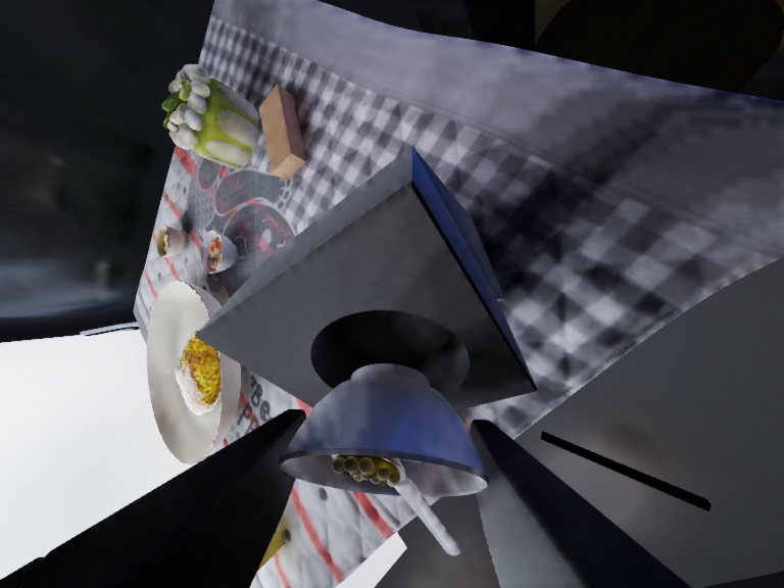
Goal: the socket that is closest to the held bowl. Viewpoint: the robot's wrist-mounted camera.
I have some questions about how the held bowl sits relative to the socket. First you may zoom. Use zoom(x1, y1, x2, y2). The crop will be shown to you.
zoom(140, 168, 560, 588)
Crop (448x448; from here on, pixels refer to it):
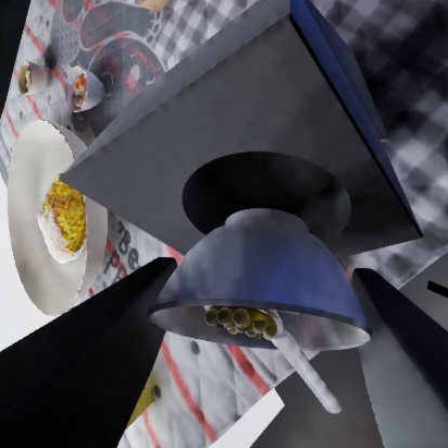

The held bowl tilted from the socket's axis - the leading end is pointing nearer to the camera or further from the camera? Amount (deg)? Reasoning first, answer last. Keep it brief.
If it were straight, the held bowl would be seen about 59° from end-on
It's seen about 65° from end-on
Its back end leans 65 - 59 = 6° further from the camera, so its leading end points nearer to the camera
So: 6° nearer

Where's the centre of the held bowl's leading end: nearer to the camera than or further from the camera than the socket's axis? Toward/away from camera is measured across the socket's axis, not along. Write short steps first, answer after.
Leading end at [266, 230], socket at [265, 213]
Gap along the axis ≈ 3.0 mm
Pushed straight in, it lands at [267, 219]
Its miss has a component of 5.5 px further from the camera
Scale that way ≈ 2.33 px/mm
Offset = 5.5 / 2.33 = 2.4 mm
So: further

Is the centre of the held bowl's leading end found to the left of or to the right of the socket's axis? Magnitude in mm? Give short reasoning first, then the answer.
Leading end at [266, 230], socket at [265, 213]
Gap along the axis ≈ 3.0 mm
Pushed straight in, it lands at [267, 219]
Its miss has a component of 2.4 px to the right
Scale that way ≈ 3.96 px/mm
Offset = 2.4 / 3.96 = 0.6 mm
So: 0.6 mm right
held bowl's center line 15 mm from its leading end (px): [260, 301]
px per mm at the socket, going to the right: 4.0
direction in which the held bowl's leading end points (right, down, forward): [0.07, -0.69, 0.72]
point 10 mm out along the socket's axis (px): [261, 252]
